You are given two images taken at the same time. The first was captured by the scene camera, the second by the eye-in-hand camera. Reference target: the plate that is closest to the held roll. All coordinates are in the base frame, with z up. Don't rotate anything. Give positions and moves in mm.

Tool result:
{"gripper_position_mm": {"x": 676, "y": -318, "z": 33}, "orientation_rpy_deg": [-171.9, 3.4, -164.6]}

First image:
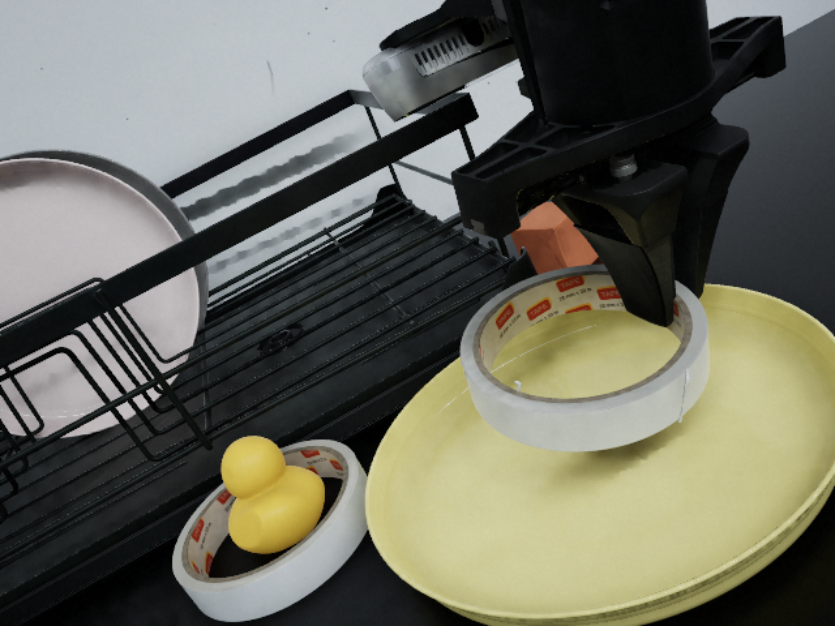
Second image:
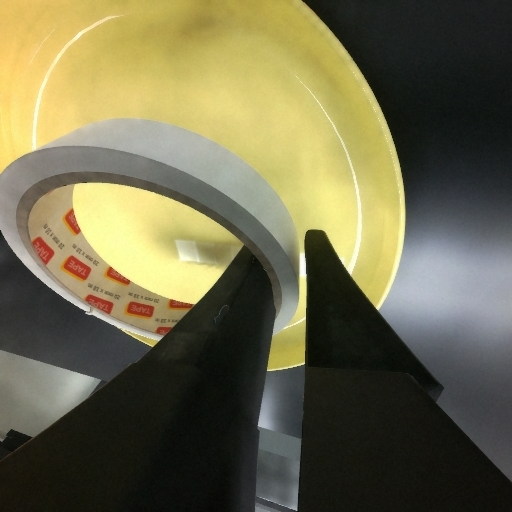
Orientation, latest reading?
[-171.9, 3.4, -164.6]
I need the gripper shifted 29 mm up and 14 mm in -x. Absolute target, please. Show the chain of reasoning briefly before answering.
Now at {"x": 676, "y": -318, "z": 33}
Move by {"x": -14, "y": 0, "z": 29}
x: 676 - 14 = 662
y: -318 + 0 = -318
z: 33 + 29 = 62
Answer: {"x": 662, "y": -318, "z": 62}
